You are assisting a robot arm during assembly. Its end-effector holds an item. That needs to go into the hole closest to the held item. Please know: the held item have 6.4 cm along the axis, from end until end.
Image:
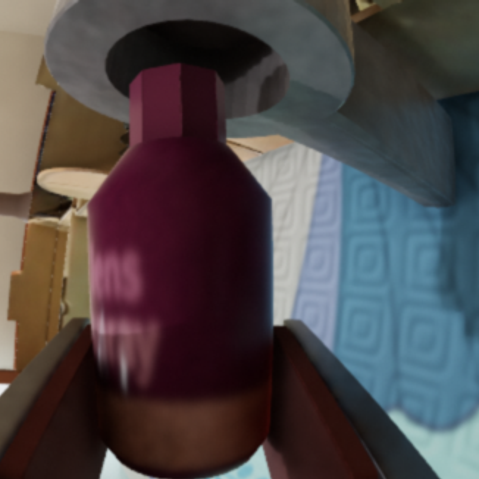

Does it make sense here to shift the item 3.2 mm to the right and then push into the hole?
Not yet. Swing the item's tail end 8 degrees to the left and 7 degrees toward the viewer, pivoting on its leading end. Then make that move, and slide it straight in.
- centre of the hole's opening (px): (196, 78)
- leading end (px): (177, 83)
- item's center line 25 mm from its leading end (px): (180, 222)
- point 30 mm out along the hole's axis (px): (177, 238)
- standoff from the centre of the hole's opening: 2.4 mm
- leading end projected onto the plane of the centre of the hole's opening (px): (178, 72)
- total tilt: 10 degrees
